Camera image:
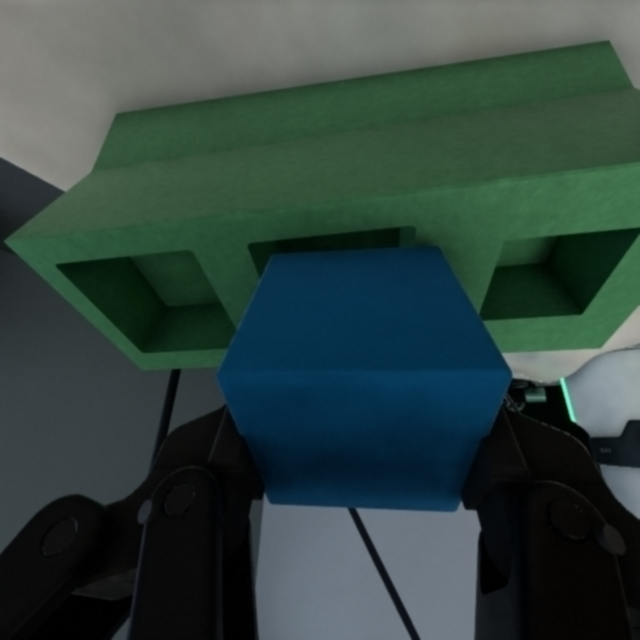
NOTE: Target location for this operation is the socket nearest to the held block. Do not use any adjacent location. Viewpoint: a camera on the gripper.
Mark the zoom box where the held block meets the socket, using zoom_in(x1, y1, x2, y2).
zoom_in(120, 180, 510, 570)
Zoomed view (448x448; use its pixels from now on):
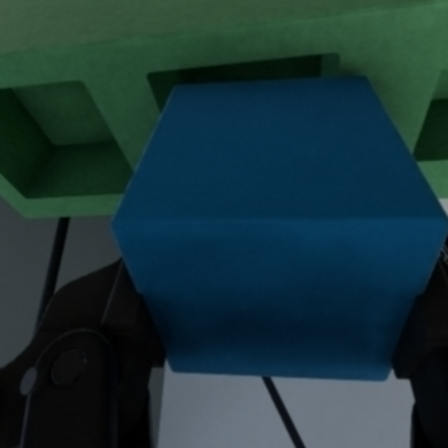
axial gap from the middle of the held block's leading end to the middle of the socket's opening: 7.7 mm

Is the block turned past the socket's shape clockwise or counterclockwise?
clockwise

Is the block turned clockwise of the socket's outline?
Yes.
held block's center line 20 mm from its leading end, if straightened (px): (271, 216)
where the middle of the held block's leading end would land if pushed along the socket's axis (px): (268, 139)
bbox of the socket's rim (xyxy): [144, 51, 340, 189]

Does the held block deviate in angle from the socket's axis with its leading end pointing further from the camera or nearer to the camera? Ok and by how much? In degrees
12 degrees further

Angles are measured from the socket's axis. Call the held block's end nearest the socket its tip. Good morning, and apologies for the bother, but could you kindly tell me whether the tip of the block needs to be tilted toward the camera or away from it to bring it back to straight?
Toward
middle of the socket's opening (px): (249, 135)
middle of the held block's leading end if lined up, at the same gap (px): (249, 153)
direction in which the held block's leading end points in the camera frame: [0.07, -0.60, 0.80]

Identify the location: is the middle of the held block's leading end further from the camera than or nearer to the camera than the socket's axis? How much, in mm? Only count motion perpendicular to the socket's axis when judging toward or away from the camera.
2.2 mm further
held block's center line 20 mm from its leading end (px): (270, 206)
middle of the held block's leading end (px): (269, 158)
